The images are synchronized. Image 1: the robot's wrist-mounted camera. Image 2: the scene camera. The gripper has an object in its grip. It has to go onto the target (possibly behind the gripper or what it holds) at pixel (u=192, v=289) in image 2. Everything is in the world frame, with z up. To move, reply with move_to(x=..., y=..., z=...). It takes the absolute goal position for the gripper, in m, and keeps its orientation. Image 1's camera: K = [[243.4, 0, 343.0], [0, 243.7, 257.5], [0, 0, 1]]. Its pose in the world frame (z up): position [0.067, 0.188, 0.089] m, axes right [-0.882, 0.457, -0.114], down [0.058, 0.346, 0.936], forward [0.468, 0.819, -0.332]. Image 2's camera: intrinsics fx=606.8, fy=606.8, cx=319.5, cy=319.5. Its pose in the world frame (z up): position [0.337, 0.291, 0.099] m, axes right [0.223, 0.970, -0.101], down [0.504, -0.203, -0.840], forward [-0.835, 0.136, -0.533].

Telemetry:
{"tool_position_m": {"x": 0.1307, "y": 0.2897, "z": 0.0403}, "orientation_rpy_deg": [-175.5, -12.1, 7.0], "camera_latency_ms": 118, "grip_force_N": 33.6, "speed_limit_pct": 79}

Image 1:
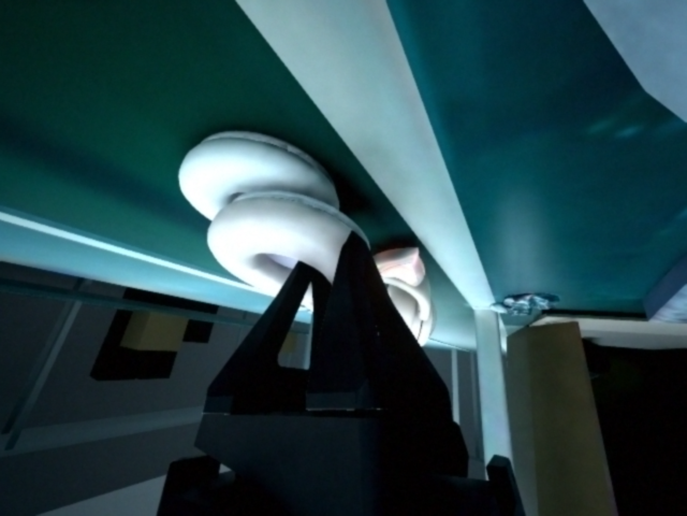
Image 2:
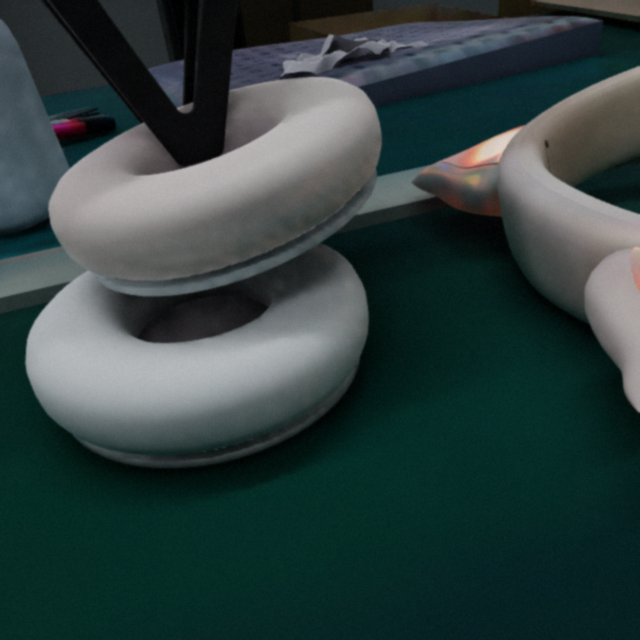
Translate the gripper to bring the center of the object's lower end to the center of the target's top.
move_to(x=0.1532, y=0.2736, z=0.0292)

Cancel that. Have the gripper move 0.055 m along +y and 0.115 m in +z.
move_to(x=0.1307, y=0.3447, z=0.1553)
